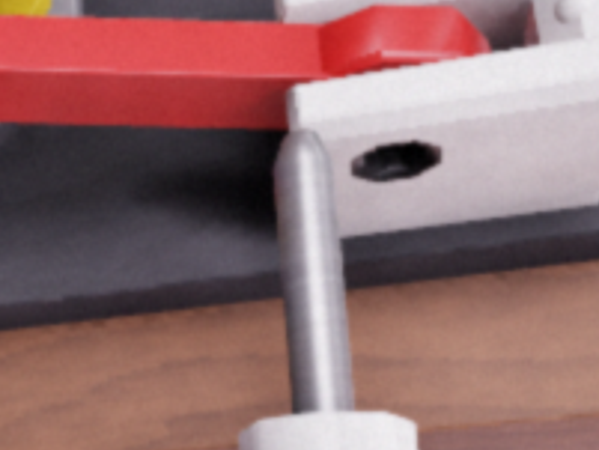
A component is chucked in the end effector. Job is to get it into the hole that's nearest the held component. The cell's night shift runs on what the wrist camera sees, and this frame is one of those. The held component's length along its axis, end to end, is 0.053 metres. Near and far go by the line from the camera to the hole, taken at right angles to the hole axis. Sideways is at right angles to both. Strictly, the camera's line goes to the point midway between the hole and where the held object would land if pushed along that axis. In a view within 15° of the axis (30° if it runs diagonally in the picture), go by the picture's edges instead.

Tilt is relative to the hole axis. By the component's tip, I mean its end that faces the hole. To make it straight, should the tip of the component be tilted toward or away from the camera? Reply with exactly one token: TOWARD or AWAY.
AWAY
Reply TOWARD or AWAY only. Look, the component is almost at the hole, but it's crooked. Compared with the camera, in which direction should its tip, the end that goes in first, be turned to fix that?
AWAY
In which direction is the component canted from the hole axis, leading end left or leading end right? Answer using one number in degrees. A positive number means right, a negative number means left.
1.9
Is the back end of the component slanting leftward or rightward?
It slants leftward.
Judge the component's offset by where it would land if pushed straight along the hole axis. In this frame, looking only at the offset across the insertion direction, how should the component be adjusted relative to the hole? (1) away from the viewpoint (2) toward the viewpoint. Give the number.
1
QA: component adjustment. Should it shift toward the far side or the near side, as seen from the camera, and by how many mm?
Far side, 11 mm
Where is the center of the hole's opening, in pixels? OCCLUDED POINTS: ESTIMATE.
(395, 161)
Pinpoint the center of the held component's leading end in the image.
(300, 133)
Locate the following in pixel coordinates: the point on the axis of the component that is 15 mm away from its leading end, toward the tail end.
(314, 297)
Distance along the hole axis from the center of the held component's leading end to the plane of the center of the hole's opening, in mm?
1 mm
